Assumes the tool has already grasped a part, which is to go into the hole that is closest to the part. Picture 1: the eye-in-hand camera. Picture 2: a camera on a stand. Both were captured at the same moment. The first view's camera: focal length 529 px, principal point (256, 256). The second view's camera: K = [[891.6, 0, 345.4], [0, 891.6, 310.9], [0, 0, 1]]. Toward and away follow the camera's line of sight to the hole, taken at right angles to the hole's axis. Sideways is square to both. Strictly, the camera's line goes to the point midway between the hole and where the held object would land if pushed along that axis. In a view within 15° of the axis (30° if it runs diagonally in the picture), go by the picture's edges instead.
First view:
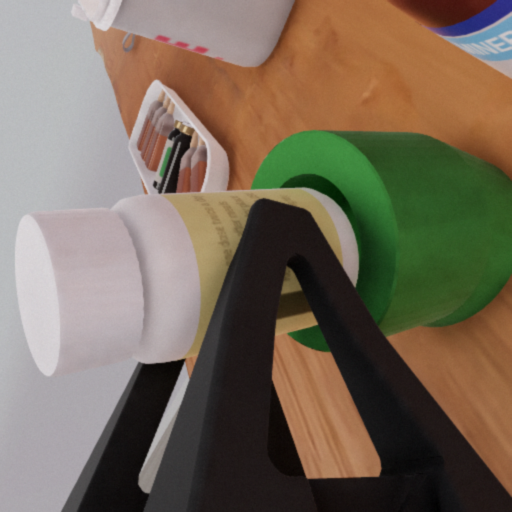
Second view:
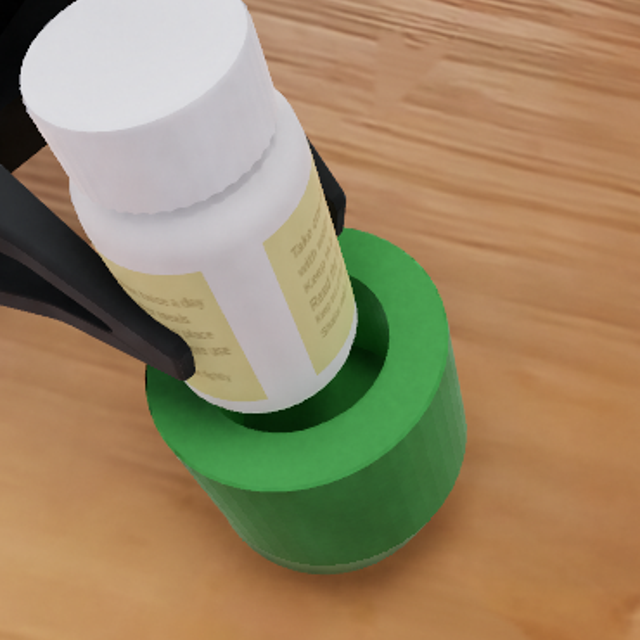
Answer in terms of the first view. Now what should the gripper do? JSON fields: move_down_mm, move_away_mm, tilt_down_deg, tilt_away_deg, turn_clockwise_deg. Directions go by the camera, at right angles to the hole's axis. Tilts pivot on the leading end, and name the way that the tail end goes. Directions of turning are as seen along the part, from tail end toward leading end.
{"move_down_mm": -3.5, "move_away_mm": 3.3, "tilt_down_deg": 1, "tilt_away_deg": -1, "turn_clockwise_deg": 0}
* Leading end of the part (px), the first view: (314, 255)
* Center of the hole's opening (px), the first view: (308, 243)
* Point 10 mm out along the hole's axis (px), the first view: (281, 247)
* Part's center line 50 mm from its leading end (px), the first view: (149, 278)
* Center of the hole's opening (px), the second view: (292, 344)
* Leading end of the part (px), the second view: (268, 337)
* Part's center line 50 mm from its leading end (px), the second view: (190, 170)
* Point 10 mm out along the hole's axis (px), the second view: (279, 317)
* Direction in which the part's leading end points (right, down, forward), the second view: [0.18, 0.55, 0.81]
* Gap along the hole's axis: 1 mm
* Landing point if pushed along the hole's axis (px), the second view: (270, 341)
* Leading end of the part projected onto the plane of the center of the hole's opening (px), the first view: (317, 254)
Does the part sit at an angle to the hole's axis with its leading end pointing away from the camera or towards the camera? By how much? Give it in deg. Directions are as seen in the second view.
Away, 1 degree
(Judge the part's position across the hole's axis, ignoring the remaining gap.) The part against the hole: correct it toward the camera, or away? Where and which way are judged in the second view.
toward the camera
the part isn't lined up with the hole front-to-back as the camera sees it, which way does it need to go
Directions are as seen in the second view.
forward, toward the camera
